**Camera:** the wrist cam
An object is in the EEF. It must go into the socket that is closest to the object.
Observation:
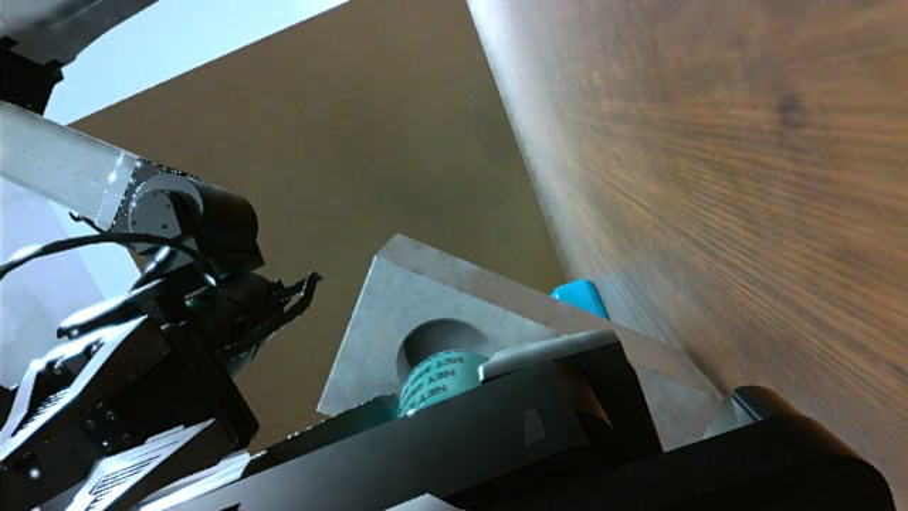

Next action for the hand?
Swing the object's back end 3° left, pivoting on its leading end. Move the object 5.4 mm left. Then guide it straight in.
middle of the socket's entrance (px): [447, 367]
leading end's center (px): [459, 401]
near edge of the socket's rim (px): [454, 318]
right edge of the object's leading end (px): [515, 410]
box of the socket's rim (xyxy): [396, 318, 498, 414]
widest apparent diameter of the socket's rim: 103 px
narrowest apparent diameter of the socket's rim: 95 px
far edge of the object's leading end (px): [450, 452]
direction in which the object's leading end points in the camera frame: [0.02, -0.21, 0.98]
